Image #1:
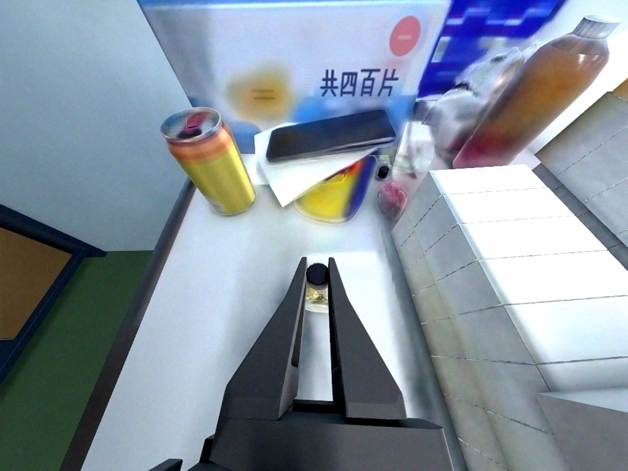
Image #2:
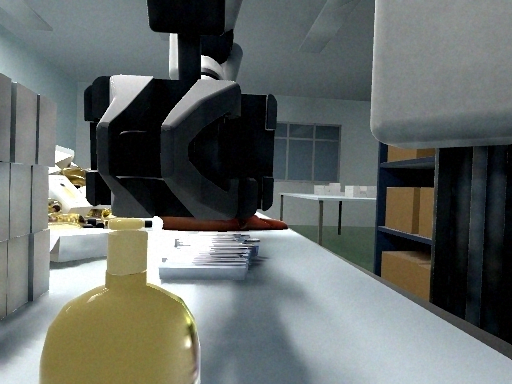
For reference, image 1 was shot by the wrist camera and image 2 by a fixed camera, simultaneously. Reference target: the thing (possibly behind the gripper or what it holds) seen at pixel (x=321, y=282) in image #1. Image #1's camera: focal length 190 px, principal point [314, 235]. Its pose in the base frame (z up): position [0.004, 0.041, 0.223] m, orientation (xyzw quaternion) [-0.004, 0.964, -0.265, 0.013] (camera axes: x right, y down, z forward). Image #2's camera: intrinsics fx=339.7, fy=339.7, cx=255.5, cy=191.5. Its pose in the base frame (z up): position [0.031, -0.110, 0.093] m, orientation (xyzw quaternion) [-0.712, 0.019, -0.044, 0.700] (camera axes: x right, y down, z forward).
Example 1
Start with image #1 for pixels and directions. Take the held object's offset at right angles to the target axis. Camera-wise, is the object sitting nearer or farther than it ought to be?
nearer
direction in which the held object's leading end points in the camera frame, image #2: [-0.03, 1.00, -0.03]
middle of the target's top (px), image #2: [128, 232]

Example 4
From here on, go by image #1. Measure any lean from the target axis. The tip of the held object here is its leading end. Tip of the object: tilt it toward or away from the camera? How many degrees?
Toward, 2.4°

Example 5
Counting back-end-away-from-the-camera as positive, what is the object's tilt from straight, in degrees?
-2.4 degrees
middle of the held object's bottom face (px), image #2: [142, 179]
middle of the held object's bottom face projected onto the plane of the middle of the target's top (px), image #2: [140, 231]
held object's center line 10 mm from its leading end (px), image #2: [143, 147]
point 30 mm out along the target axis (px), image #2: [131, 134]
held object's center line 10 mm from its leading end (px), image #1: [317, 275]
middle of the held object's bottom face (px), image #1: [317, 279]
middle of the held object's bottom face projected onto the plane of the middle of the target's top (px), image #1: [318, 286]
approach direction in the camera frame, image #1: [0.02, 0.51, 0.86]

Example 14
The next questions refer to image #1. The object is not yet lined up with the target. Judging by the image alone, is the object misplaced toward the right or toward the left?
Toward the left

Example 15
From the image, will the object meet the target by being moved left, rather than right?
No

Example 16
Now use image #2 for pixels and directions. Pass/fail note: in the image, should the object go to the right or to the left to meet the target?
To the left

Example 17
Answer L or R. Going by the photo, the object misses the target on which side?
R
